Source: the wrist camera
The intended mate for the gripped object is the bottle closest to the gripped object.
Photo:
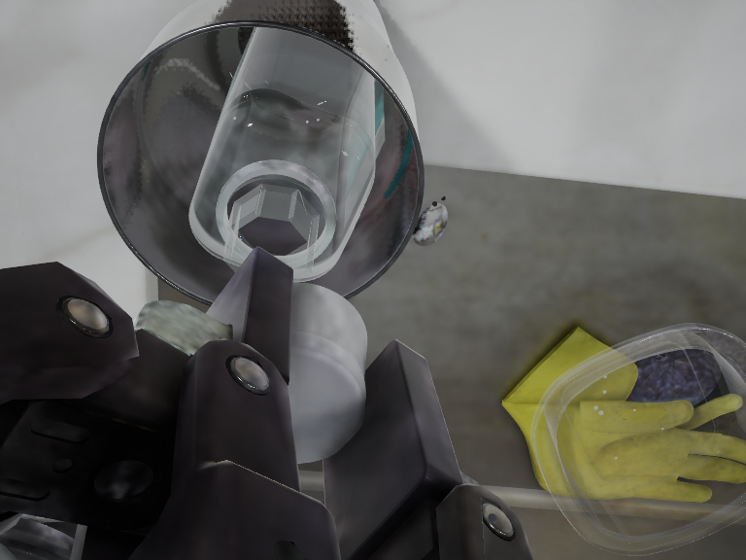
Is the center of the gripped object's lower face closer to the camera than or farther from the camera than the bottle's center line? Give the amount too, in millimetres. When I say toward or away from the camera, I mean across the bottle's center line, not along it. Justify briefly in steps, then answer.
Leading end at (300, 337), bottle at (269, 251)
Gap along the axis ≈ 20.4 mm
Pushed straight on, it lands at (307, 273)
Its miss has a component of 16.4 px farther from the camera
Scale that way ≈ 4.43 px/mm
Offset = 16.4 / 4.43 = 3.7 mm
Answer: Farther, 3.7 mm
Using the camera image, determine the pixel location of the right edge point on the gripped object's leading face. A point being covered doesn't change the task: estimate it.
(366, 348)
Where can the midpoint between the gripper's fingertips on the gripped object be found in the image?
(307, 341)
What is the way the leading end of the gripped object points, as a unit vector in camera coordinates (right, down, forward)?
[0.02, -0.54, 0.84]
